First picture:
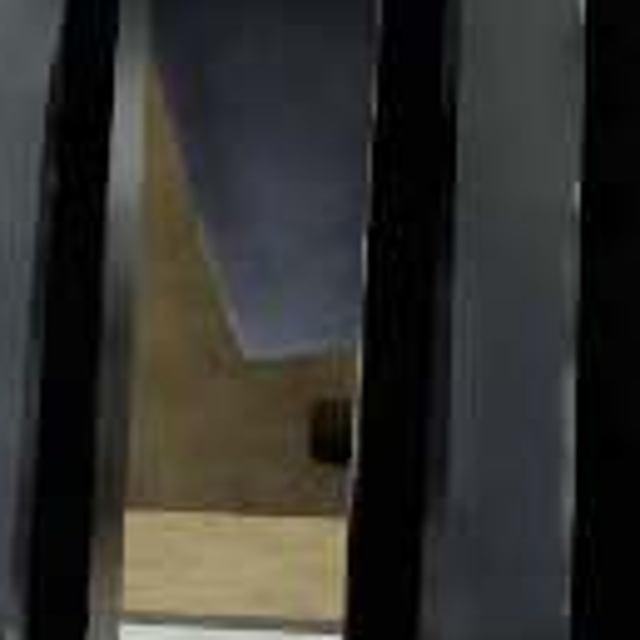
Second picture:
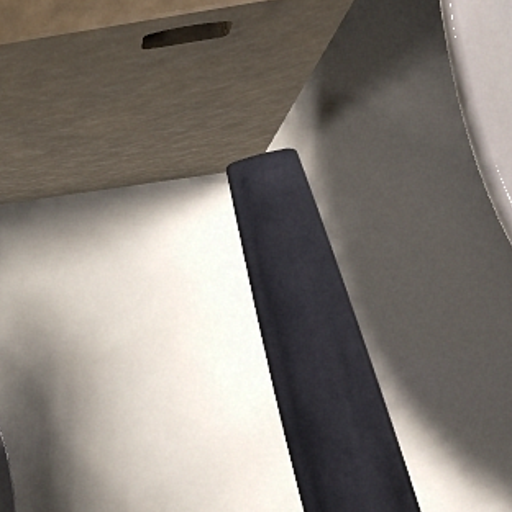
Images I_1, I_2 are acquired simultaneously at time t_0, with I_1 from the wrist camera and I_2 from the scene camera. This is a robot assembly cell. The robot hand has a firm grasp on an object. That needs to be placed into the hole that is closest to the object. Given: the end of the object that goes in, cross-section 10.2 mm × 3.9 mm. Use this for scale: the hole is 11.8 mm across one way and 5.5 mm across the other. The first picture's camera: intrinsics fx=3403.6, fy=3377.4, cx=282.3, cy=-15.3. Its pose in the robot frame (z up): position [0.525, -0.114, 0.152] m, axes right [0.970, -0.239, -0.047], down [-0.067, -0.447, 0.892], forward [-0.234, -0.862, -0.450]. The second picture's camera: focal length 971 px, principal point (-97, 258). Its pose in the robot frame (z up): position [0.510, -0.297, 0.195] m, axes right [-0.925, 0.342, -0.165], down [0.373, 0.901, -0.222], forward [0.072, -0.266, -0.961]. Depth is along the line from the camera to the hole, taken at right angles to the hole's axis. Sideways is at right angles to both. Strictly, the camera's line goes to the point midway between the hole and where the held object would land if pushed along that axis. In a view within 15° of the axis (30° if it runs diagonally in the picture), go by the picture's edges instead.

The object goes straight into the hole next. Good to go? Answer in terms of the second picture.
No. Swing the object's tail end 4° to the left and 10° further from the camera, pivoting on its leading end. Turn it 12° clockwise, as seen from its tail end. Move the object 6.1 mm to the left and 2.4 mm nearer to the camera. Then push it straight in.
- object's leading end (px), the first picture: (306, 330)
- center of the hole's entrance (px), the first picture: (389, 437)
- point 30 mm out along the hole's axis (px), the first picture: (408, 287)
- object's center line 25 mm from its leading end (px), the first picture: (301, 257)
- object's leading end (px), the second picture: (259, 155)
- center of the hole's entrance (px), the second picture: (186, 34)
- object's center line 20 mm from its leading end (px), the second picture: (298, 295)
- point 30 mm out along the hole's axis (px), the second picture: (225, 246)
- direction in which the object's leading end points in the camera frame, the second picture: [-0.09, -0.91, 0.41]
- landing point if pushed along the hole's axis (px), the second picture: (234, 30)
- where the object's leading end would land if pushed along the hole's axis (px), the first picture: (301, 418)
